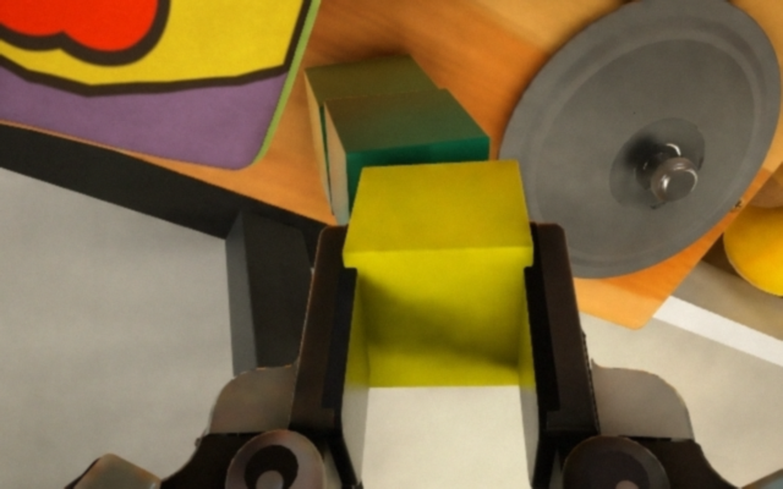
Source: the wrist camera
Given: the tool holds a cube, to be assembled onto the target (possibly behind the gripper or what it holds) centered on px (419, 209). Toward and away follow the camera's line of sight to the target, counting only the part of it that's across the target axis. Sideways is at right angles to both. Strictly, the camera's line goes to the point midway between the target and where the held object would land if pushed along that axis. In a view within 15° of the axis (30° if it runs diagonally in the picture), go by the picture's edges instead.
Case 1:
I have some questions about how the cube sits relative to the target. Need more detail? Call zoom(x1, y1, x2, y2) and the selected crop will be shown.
zoom(220, 100, 590, 470)
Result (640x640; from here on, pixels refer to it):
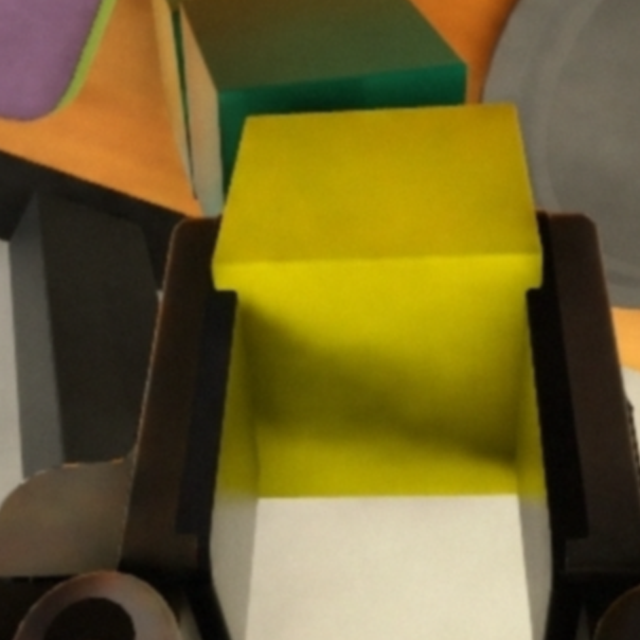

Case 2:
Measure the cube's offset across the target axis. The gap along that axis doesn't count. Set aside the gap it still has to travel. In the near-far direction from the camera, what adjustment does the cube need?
Move it nearer the camera.

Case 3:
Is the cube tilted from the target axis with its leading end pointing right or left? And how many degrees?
16° right

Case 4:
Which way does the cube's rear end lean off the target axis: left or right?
left

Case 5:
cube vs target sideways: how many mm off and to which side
2.1 mm, right

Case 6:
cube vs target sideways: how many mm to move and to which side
2.1 mm, left

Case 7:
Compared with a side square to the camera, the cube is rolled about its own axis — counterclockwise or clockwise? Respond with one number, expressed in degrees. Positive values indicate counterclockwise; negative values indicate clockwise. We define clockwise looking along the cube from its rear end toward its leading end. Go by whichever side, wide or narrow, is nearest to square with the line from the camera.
3

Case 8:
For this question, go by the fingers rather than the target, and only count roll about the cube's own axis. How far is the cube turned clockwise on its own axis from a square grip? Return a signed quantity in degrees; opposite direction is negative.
-1

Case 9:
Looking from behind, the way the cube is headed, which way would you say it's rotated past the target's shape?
Counterclockwise.

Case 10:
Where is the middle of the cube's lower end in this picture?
(385, 224)

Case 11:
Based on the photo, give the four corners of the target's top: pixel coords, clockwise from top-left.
(216, 92), (471, 63), (455, 272), (229, 306)

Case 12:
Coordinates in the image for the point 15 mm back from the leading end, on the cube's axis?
(383, 302)

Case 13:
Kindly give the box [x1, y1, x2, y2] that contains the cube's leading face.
[245, 101, 515, 329]

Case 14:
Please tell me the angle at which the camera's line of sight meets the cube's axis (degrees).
33

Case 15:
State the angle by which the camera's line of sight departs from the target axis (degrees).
34

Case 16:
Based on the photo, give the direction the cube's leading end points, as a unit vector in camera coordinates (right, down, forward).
[0.07, -0.56, 0.83]

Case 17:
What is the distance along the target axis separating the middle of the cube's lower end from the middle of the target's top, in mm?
8.0

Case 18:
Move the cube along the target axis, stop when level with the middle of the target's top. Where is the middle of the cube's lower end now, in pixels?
(365, 189)

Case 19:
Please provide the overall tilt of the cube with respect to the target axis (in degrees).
18
